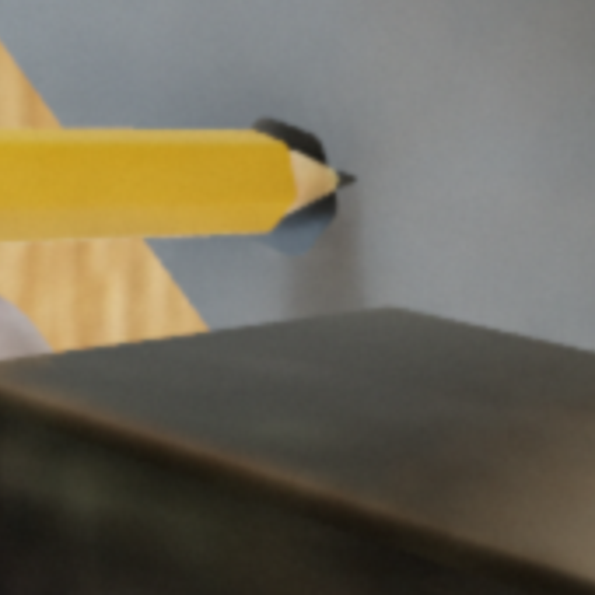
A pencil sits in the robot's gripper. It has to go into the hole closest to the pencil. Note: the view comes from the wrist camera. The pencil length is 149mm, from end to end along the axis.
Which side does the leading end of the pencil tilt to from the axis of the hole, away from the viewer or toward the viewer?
Toward
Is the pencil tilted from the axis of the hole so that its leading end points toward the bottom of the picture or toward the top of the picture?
Down
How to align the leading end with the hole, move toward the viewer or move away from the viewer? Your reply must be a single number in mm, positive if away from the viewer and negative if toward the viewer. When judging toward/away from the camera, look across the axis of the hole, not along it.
7.9
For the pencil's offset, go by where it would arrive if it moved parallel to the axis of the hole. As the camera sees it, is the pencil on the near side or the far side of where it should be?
the near side
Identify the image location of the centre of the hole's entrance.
x=280, y=186
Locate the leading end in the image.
x=353, y=179
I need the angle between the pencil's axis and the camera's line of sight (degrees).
39°
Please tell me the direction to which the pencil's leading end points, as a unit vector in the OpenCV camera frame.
[0.71, 0.07, 0.70]
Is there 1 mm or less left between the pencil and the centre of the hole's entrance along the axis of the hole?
Yes
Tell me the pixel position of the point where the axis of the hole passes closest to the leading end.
x=278, y=187
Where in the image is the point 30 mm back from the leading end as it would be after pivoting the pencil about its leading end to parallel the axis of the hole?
x=105, y=227
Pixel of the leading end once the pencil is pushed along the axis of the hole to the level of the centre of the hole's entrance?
x=355, y=178
